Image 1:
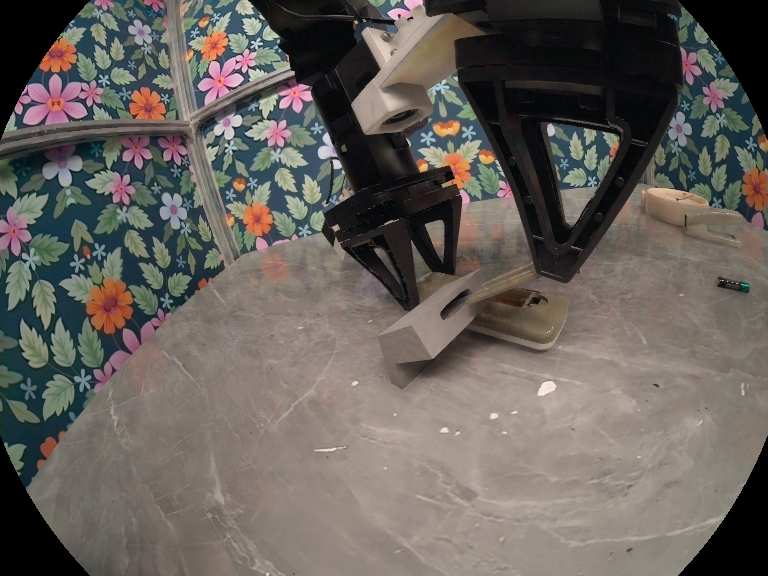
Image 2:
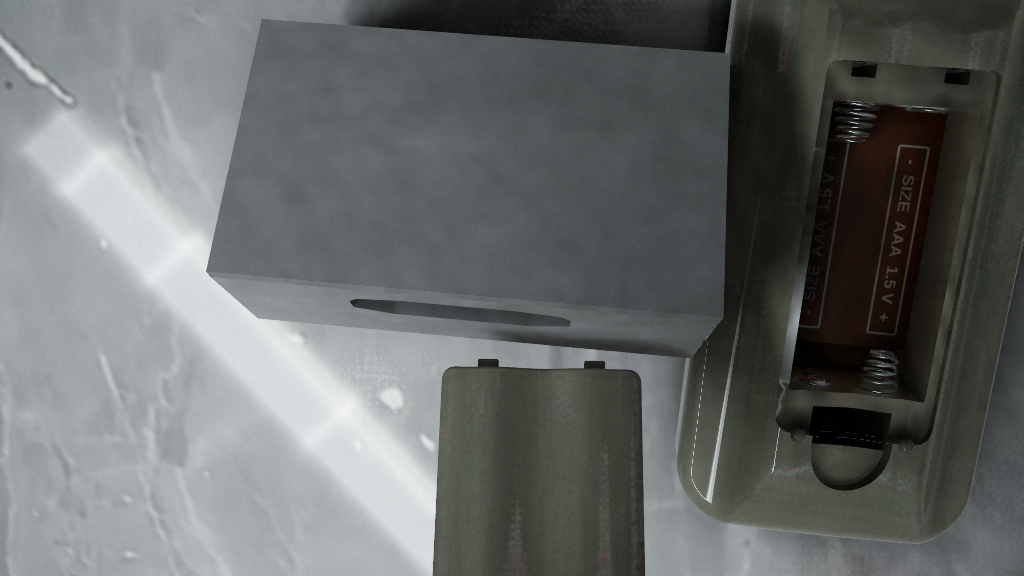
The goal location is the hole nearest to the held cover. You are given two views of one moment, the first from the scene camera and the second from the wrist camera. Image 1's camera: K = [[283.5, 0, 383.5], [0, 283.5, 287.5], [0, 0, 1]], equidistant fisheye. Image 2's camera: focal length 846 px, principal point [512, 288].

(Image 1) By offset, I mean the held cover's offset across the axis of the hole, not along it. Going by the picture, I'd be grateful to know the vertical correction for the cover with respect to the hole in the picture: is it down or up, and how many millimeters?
Down, 1 mm
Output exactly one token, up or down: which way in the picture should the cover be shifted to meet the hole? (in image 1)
down
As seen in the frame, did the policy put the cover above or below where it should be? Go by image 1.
Above
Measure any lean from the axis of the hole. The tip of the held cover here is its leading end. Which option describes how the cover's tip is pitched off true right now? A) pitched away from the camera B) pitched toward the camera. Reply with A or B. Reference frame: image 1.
B
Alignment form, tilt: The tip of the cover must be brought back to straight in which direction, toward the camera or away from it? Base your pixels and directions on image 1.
The tip must be brought back 5° away from the camera.
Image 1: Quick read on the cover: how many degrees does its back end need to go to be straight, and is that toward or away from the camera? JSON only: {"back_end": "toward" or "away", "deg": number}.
{"back_end": "toward", "deg": 5}
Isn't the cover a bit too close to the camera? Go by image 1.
No
